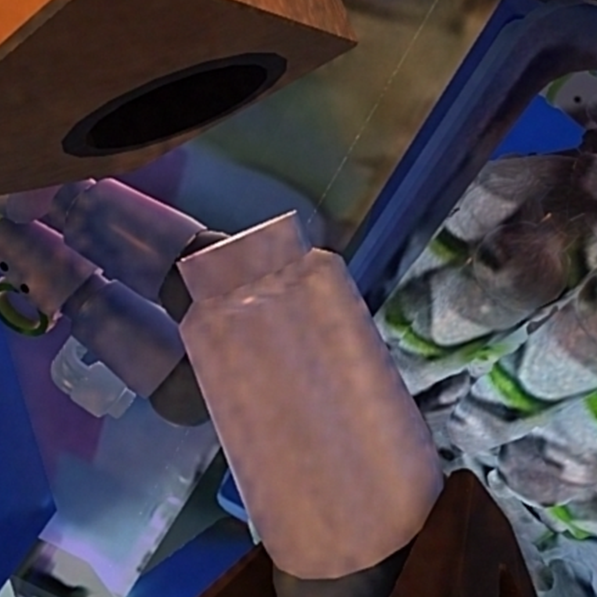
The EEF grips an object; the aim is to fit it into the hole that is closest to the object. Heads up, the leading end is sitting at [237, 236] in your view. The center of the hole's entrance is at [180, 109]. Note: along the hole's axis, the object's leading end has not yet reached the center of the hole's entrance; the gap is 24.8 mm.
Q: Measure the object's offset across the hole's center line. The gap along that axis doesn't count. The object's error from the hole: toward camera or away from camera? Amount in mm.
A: Toward camera, 6.6 mm.
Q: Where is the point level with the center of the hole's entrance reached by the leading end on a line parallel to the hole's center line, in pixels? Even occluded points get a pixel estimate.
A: [177, 100]
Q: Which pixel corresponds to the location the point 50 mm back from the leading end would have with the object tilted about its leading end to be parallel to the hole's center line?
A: [352, 495]
